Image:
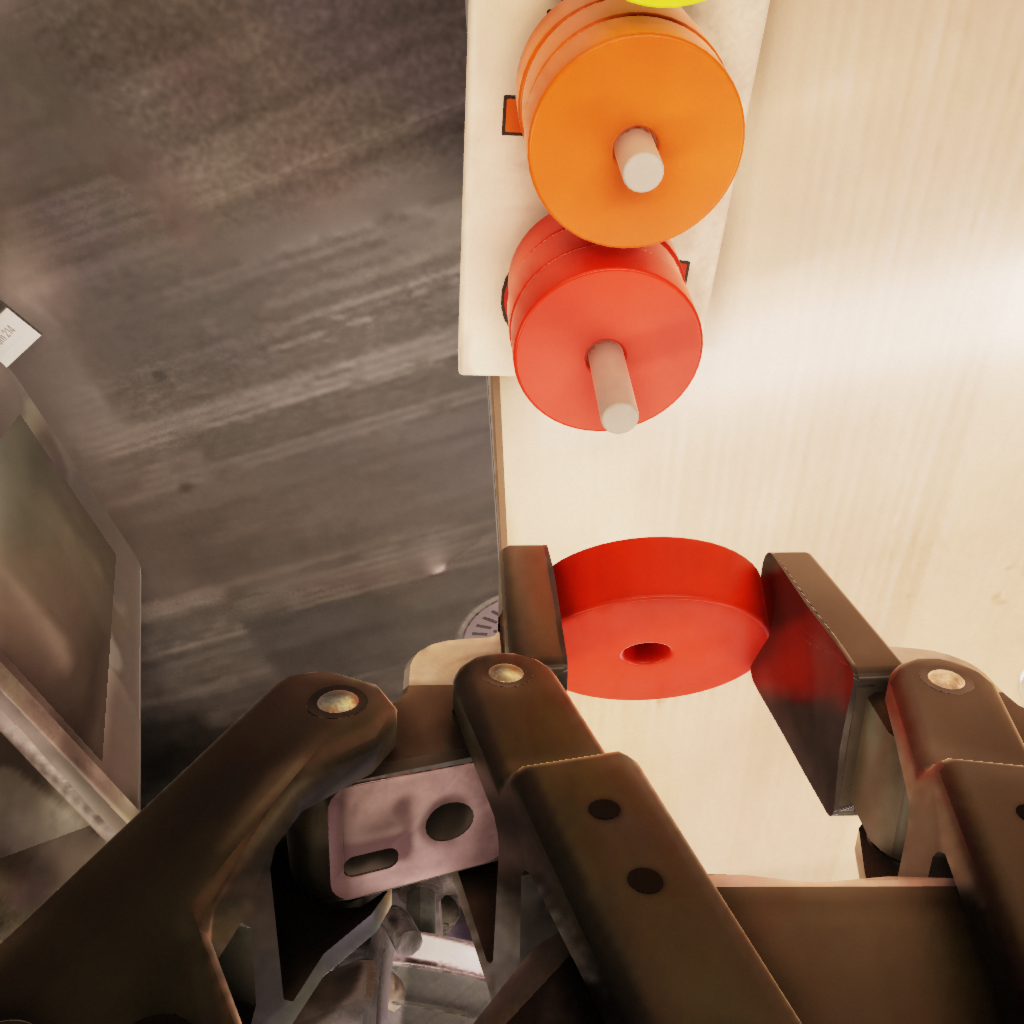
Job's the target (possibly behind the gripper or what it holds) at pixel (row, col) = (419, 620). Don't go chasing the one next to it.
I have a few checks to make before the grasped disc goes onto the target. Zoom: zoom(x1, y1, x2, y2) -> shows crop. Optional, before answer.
zoom(490, 310, 930, 750)
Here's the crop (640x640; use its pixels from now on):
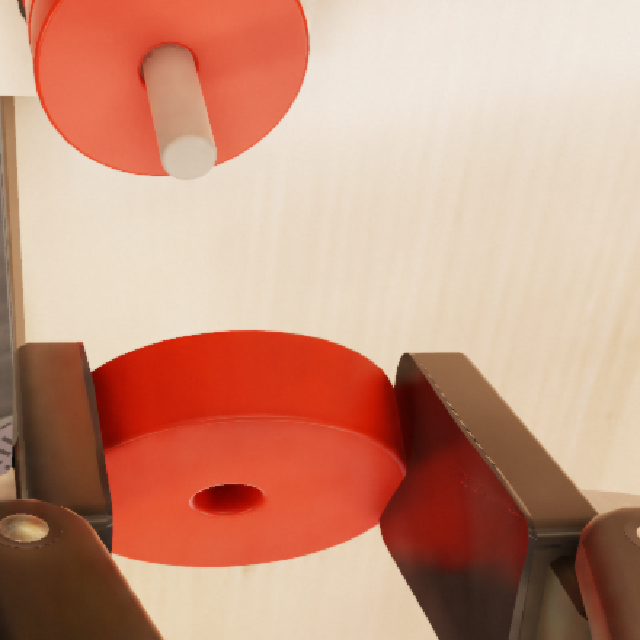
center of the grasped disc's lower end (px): (224, 415)
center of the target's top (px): (189, 159)
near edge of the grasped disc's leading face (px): (198, 330)
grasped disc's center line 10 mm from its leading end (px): (232, 499)
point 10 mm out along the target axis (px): (201, 208)
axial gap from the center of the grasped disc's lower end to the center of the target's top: 3.52 cm
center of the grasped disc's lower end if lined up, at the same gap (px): (234, 352)
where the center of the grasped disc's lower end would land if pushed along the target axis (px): (182, 220)
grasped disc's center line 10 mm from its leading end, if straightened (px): (238, 483)
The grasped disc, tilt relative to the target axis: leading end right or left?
right
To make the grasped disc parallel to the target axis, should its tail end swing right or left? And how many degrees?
6° right
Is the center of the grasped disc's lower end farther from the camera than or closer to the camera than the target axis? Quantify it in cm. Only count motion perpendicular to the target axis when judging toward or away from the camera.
0.89 cm farther
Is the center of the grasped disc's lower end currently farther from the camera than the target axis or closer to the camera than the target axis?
farther
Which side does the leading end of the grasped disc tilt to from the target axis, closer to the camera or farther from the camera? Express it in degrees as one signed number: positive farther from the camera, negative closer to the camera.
-16
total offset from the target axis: 0.93 cm
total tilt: 17°
